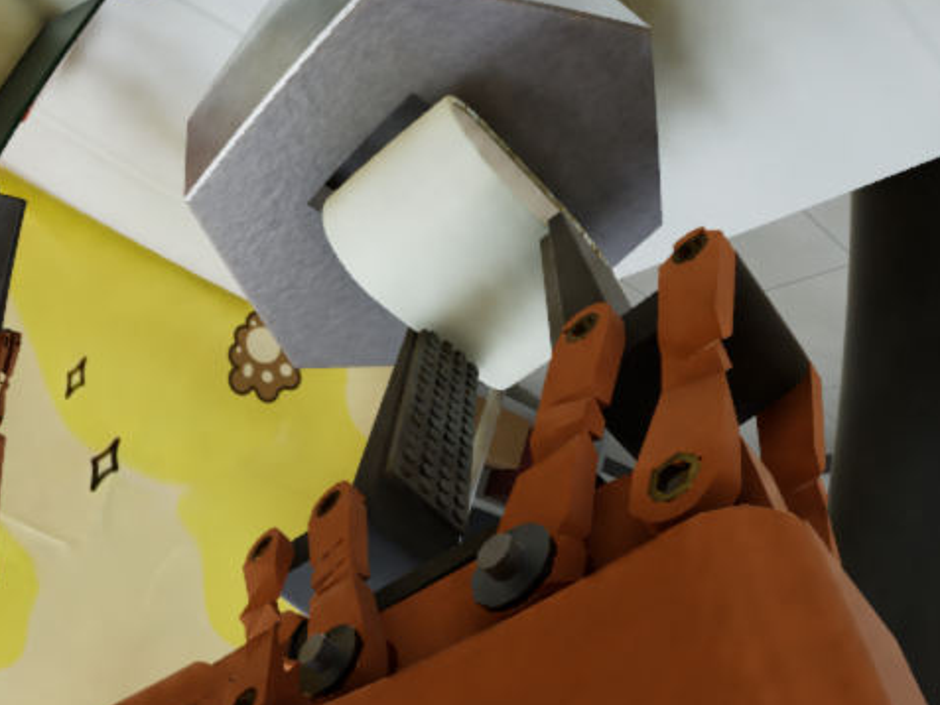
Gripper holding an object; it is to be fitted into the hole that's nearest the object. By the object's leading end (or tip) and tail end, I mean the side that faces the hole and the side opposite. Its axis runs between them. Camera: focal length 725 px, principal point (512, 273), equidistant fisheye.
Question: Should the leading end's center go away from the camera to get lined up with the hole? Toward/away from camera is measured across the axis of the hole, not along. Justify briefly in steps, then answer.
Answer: Leading end at (471, 213), hole at (454, 213)
Gap along the axis ≈ 5.3 mm
Pushed straight in, it lands at (465, 202)
Its miss has a component of 4.9 px toward the camera
Scale that way ≈ 2.59 px/mm
Offset = 4.9 / 2.59 = 1.9 mm
Final answer: Yes
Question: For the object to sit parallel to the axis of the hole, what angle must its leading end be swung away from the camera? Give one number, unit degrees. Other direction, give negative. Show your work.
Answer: Leading end at (471, 213)
30 mm back along its center line: (489, 274)
If it were straight, that would be at (505, 283)
The difference has a component of 13.5 px toward the camera
At about 2.67 px/mm, that's 13.5 / 2.67 = 5.1 mm
Its tail end leans asin(5.1 / 30) = 10° that way, so its leading end points away from the camera
Final answer: -10
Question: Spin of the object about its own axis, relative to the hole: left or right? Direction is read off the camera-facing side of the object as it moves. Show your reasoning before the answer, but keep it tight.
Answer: Across its leading end, its midline runs from (416, 256) to (528, 167)
Matched to the hole, that would run from (420, 260) to (524, 163)
So it's rolled about 5° right
Final answer: Right
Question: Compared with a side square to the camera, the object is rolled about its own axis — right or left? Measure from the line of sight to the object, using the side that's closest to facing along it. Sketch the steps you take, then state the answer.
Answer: Across its leading end, its midline runs from (416, 256) to (528, 167)
Square to the camera, that would run from (400, 234) to (541, 192)
So it's rolled about 26° left
Final answer: Left
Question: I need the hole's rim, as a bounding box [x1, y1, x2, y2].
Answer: [305, 89, 581, 307]
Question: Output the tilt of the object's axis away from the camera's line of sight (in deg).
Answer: 32°
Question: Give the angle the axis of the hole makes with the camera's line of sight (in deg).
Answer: 41°
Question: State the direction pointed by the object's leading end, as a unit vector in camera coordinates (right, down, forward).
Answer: [-0.20, -0.58, 0.79]
